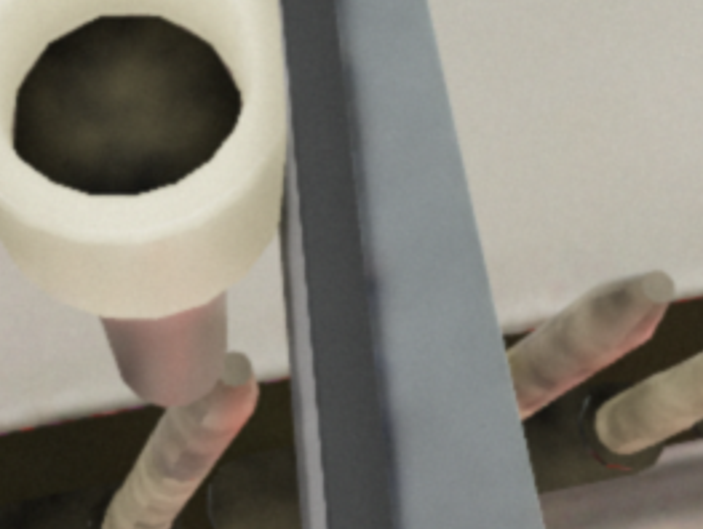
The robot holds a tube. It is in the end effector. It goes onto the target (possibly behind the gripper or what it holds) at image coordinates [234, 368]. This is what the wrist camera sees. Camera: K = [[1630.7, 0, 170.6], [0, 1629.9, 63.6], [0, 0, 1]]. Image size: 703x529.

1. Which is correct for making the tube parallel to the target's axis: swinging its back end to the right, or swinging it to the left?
Right
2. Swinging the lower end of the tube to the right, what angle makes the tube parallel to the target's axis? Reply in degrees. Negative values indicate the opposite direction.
-8
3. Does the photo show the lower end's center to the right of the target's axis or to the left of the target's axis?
Left
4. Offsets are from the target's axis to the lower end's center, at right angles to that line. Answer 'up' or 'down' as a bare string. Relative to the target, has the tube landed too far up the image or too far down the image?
up
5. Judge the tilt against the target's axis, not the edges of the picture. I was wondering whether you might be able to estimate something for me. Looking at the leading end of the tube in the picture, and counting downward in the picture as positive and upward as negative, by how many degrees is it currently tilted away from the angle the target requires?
-2°
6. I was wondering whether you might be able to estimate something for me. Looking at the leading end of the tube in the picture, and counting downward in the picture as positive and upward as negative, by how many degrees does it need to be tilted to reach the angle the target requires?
+2°
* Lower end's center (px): (171, 350)
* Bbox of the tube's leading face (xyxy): [115, 296, 227, 406]
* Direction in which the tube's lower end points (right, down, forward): [0.04, 0.36, 0.93]
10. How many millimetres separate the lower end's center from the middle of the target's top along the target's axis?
Hard to tell when looking along the axis: probably 0 to 9 mm. A side view would help.
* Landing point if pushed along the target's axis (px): (166, 360)
